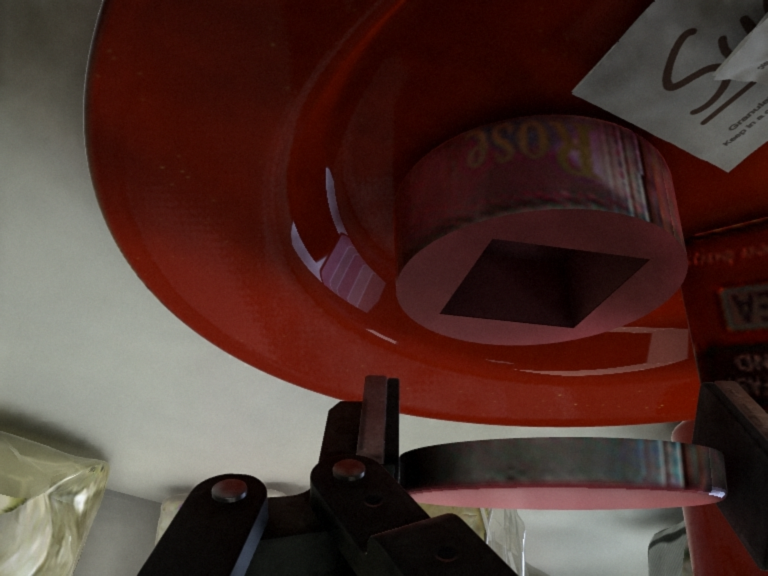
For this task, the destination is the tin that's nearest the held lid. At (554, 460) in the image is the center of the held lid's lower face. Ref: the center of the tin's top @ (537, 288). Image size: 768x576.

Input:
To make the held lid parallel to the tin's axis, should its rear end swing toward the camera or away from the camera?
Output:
toward

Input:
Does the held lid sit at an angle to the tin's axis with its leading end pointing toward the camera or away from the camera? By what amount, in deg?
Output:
toward, 8°

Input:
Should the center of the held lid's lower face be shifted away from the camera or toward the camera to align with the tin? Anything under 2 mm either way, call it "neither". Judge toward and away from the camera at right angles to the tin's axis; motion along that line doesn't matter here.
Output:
toward

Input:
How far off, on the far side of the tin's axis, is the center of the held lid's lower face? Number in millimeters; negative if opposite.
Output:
3.8

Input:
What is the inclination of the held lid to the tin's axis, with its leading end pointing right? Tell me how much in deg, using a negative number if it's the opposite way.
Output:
3
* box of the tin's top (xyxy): [395, 208, 688, 345]
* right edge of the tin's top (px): (688, 272)
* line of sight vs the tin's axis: 63°
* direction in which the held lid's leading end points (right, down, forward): [0.02, -0.94, 0.34]
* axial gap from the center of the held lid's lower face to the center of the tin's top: 38.9 mm
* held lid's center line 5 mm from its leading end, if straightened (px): (557, 484)
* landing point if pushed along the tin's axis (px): (536, 296)
